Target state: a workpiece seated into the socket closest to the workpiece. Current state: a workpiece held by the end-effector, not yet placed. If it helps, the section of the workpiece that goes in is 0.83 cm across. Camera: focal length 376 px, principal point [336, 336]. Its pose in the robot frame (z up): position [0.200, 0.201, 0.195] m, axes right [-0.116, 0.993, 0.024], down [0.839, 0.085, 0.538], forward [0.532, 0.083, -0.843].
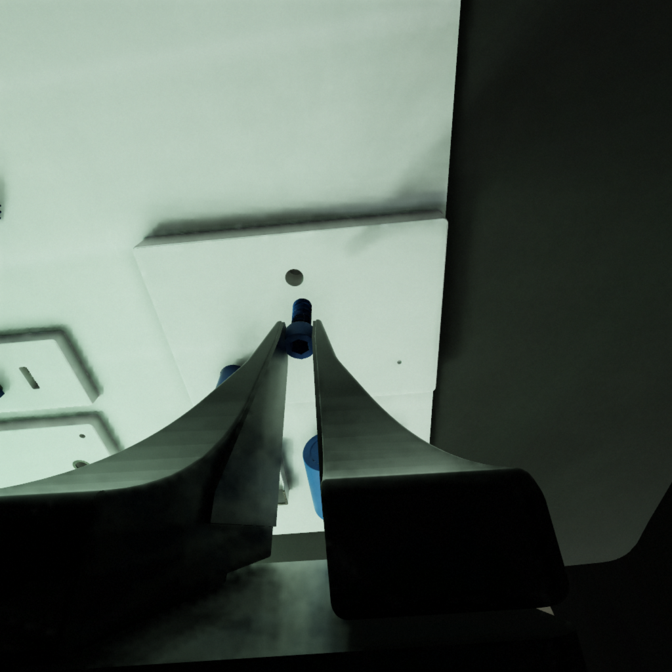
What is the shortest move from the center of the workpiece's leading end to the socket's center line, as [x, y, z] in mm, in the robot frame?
[-0.4, -5.4, 0.0]
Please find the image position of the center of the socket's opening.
[294, 277]
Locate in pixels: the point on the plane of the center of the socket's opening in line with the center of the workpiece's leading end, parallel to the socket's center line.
[305, 279]
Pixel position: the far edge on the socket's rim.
[293, 286]
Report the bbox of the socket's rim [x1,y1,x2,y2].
[285, 269, 303, 286]
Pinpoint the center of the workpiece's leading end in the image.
[302, 305]
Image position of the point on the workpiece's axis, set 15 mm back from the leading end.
[300, 325]
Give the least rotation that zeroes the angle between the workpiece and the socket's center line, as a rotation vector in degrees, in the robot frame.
[1, -5, 0]
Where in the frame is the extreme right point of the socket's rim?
[303, 279]
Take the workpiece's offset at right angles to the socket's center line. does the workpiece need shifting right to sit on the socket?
no
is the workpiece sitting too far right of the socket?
yes
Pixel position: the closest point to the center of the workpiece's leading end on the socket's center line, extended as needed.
[290, 303]
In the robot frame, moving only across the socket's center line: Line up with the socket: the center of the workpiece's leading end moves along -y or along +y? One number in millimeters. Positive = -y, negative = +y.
5.4
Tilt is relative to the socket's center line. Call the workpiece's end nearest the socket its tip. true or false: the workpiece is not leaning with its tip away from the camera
true
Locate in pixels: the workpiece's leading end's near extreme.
[303, 297]
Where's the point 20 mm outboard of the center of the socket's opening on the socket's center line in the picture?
[291, 295]
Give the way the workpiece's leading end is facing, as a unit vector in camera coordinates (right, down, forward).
[-0.03, -0.61, 0.79]
